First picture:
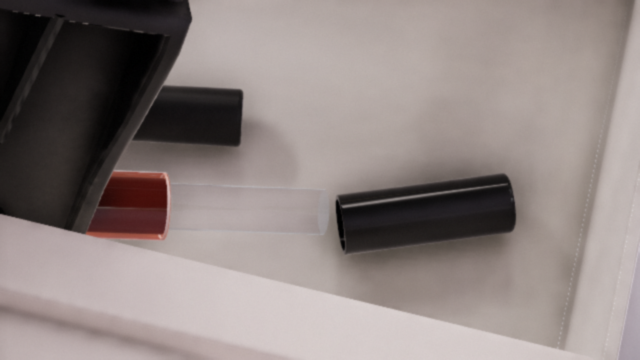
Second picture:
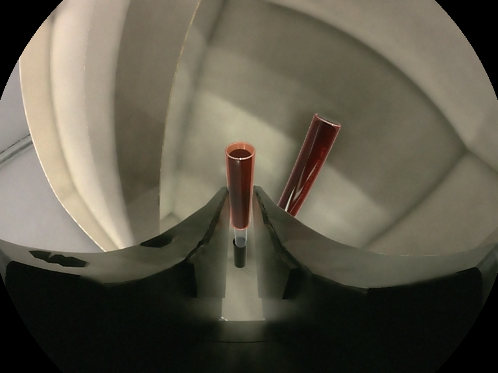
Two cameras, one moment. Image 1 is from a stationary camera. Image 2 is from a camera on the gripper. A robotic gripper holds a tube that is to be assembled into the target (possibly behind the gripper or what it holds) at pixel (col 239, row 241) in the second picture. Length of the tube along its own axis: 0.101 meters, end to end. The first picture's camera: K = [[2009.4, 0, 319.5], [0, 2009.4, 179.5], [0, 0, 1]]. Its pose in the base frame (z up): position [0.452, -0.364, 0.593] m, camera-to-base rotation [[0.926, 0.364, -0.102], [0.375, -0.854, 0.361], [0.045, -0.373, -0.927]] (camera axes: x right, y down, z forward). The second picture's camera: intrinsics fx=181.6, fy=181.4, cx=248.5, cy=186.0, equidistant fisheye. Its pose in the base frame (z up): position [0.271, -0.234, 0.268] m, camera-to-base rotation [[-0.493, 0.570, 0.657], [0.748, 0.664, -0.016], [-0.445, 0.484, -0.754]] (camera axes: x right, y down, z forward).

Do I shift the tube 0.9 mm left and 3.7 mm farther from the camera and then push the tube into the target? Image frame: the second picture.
Not yet. Tilt the tube's tail end 13 degrees farther from the camera, pivoting on its leading end. Then make that move, and push it straight in.
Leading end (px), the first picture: [323, 211]
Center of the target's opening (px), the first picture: [340, 225]
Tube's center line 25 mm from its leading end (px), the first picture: [213, 208]
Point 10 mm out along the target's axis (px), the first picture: [296, 230]
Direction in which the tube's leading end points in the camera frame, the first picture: [0.97, 0.04, 0.25]
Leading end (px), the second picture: [240, 242]
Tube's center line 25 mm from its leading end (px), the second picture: [240, 228]
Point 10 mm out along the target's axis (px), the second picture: [239, 234]
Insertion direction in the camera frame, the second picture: [-0.03, 0.83, 0.56]
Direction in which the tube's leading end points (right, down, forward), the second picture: [-0.03, 0.69, 0.73]
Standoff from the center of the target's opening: 3.6 mm
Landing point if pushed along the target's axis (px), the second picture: [240, 244]
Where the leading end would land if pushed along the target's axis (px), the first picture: [339, 209]
